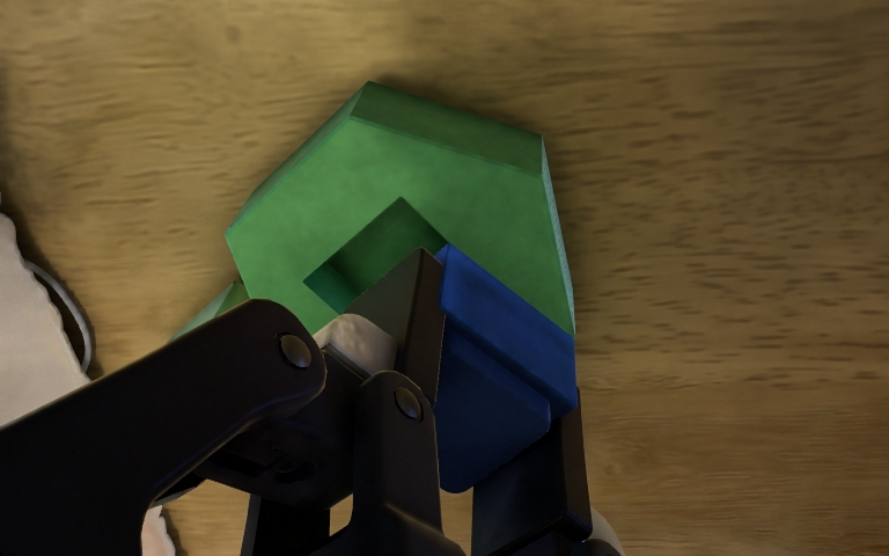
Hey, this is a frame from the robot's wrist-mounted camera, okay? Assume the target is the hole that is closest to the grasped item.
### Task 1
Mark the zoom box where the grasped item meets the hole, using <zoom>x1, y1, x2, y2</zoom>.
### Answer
<zoom>230, 26, 760, 556</zoom>
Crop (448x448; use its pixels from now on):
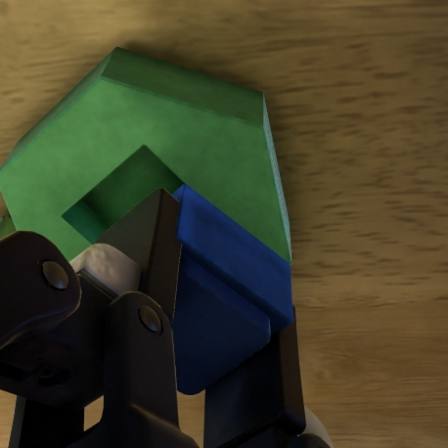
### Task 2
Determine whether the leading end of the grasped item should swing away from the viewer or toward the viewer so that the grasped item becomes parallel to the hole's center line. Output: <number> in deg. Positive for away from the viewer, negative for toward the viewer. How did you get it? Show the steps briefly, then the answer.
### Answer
Leading end at (192, 264)
20 mm back along its center line: (186, 324)
If it were straight, that would be at (184, 318)
The difference has a component of 6.5 px away from the viewer
At about 3.79 px/mm, that's 6.5 / 3.79 = 1.7 mm
Its tail end leans asin(1.7 / 20) = 5° that way, so its leading end points toward the viewer
Answer: 5
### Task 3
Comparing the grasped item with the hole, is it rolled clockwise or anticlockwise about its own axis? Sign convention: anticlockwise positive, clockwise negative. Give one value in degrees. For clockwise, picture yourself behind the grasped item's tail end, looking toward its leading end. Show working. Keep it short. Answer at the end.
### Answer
Across its leading end, its midline runs from (138, 225) to (243, 301)
Matched to the hole, that would run from (142, 221) to (238, 304)
So it's rolled about 5° anticlockwise
Answer: 5
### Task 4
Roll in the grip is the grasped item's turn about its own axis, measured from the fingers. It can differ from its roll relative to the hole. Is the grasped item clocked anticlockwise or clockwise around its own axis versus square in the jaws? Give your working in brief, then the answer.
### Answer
Across its leading end, its midline runs from (138, 225) to (243, 301)
Square in the fingers, that would run from (143, 221) to (238, 304)
So it's rolled about 5° anticlockwise
Answer: anticlockwise
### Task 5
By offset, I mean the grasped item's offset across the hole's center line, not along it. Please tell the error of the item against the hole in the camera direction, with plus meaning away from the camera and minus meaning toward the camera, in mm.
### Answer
-9.9 mm
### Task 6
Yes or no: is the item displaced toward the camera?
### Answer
Yes
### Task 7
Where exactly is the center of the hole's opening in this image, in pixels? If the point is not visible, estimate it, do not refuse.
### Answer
(144, 222)
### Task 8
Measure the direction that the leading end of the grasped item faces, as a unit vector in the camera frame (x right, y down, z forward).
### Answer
[0.08, -0.57, 0.82]
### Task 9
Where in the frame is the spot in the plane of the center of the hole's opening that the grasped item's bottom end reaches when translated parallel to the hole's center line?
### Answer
(201, 201)
